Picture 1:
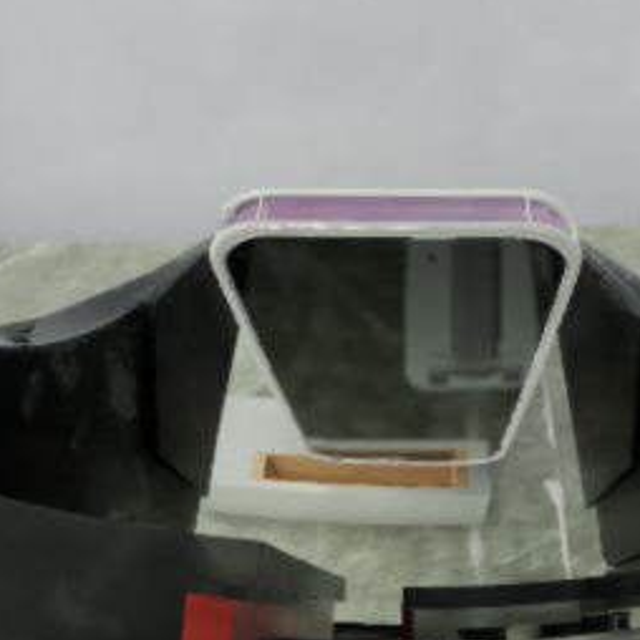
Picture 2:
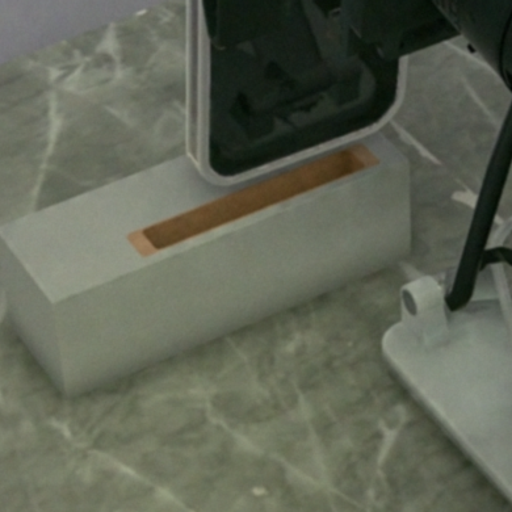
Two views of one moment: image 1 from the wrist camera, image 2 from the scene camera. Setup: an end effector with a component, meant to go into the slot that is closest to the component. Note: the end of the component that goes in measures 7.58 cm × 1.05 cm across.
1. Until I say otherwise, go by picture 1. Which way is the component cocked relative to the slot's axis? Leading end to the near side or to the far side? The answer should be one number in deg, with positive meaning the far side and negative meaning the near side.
6
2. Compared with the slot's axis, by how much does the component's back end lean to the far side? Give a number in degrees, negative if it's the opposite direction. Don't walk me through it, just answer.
-6
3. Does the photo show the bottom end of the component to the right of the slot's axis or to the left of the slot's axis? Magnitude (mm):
19.2 mm right
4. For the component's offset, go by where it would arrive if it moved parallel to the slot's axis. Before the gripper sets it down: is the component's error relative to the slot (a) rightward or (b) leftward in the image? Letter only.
a
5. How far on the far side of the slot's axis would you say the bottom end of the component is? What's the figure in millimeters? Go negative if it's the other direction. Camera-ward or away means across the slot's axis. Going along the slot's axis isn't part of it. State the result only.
1.0
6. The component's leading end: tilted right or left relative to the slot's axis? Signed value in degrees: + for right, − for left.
-1
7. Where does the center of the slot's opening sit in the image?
[358, 471]
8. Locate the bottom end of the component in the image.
[404, 453]
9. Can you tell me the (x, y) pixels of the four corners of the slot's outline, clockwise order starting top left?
[266, 454], [454, 459], [455, 485], [262, 479]
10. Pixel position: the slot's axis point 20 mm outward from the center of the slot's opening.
[352, 452]
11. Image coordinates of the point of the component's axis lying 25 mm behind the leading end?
[403, 432]
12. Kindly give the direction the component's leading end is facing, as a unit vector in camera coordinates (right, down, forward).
[0.05, 0.68, 0.73]
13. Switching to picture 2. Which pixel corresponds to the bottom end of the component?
[295, 151]
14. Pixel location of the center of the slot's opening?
[254, 198]
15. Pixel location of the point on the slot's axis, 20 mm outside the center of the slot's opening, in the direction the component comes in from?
[251, 149]
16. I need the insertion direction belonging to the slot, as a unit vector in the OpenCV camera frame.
[0.04, 0.74, 0.67]
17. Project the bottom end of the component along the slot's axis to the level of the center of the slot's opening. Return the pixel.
[296, 170]
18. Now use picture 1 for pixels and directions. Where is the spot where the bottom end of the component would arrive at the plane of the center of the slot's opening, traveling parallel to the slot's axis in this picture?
[405, 460]
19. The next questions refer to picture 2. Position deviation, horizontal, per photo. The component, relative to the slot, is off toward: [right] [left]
Right
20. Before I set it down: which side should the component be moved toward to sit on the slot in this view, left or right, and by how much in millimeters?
Left, 14.0 millimeters
